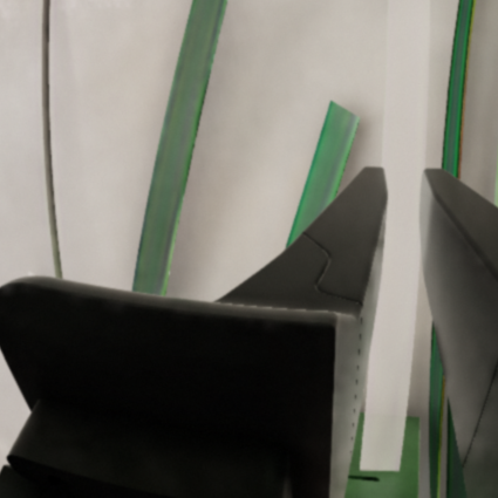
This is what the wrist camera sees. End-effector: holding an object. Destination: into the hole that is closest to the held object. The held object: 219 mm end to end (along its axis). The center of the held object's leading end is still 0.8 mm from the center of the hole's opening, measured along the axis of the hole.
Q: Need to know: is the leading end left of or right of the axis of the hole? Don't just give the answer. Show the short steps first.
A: Leading end at (379, 470), hole at (356, 477)
Gap along the axis ≈ 0.8 mm
Pushed straight in, it lands at (378, 473)
Its miss has a component of 21.9 px right
Scale that way ≈ 4.51 px/mm
Offset = 21.9 / 4.51 = 4.9 mm
Final answer: right

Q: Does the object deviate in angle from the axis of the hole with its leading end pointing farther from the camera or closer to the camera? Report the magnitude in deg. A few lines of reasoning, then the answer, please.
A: Leading end at (379, 470)
50 mm back along its center line: (403, 270)
If it were straight, that would be at (400, 268)
The difference has a component of 1.7 px closer to the camera
At about 1.13 px/mm, that's 1.7 / 1.13 = 1.5 mm
Its rear end leans asin(1.5 / 50) = 2° that way, so its leading end points farther from the camera
Final answer: 2° farther

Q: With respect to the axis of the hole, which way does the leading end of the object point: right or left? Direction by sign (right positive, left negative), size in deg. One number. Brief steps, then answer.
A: Leading end at (379, 470)
50 mm back along its center line: (403, 270)
If it were straight, that would be at (400, 268)
The difference has a component of 3.6 px right
At about 4.94 px/mm, that's 3.6 / 4.94 = 0.7 mm
Its rear end leans asin(0.7 / 50) = 1° that way, so its leading end points left
Final answer: -1

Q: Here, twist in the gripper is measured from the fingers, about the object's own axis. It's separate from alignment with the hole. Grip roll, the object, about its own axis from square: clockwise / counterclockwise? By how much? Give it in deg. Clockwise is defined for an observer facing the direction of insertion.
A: 1° clockwise

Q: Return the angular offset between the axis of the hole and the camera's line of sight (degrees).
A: 55

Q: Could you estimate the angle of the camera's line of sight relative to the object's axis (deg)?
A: 54
